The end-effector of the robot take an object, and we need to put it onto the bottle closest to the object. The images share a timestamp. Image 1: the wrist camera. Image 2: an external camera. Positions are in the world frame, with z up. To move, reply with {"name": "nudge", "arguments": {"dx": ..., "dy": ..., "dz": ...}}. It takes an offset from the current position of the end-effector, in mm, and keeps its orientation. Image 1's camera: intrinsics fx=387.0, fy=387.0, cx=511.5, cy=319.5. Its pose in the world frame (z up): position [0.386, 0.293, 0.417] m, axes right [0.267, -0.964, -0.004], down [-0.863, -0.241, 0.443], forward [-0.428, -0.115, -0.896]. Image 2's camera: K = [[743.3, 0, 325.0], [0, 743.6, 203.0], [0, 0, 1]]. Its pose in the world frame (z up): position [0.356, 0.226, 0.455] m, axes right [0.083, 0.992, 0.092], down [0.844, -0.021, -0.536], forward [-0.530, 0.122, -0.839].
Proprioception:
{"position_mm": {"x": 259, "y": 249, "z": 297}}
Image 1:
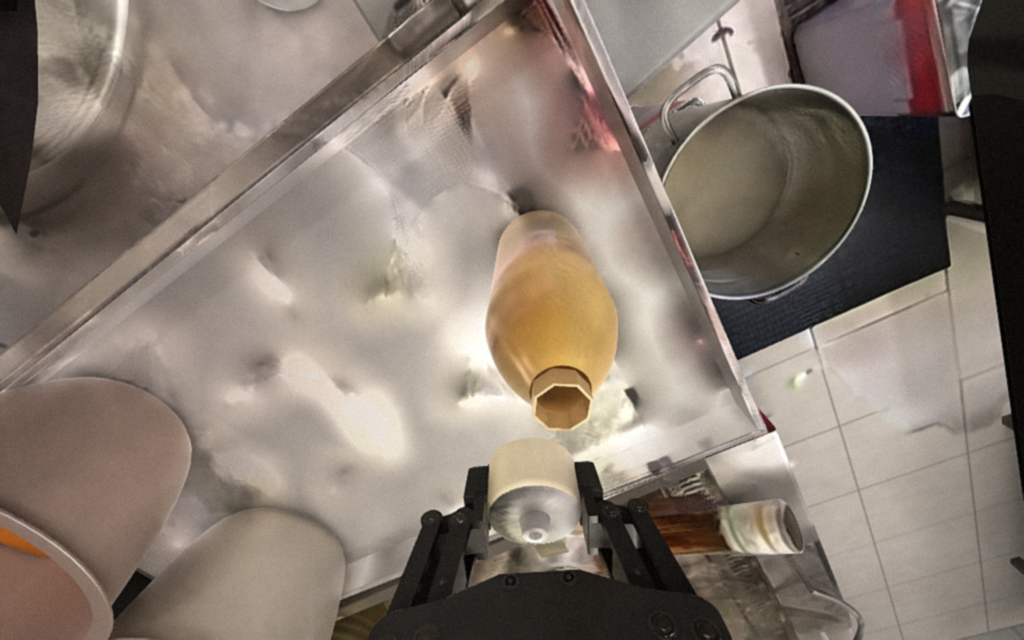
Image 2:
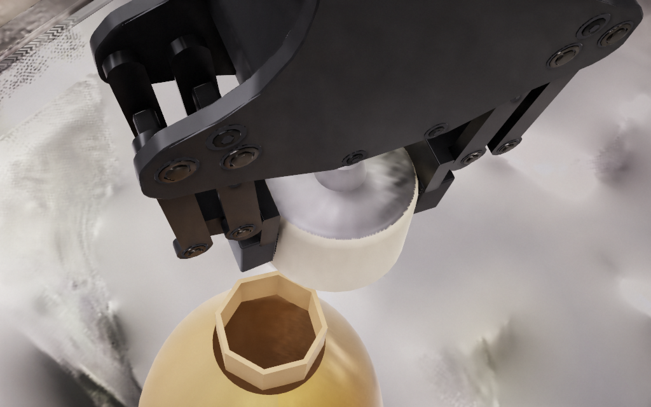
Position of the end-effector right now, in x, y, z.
{"x": 259, "y": 249, "z": 297}
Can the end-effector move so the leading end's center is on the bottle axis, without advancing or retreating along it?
{"name": "nudge", "arguments": {"dx": 10, "dy": -15, "dz": 0}}
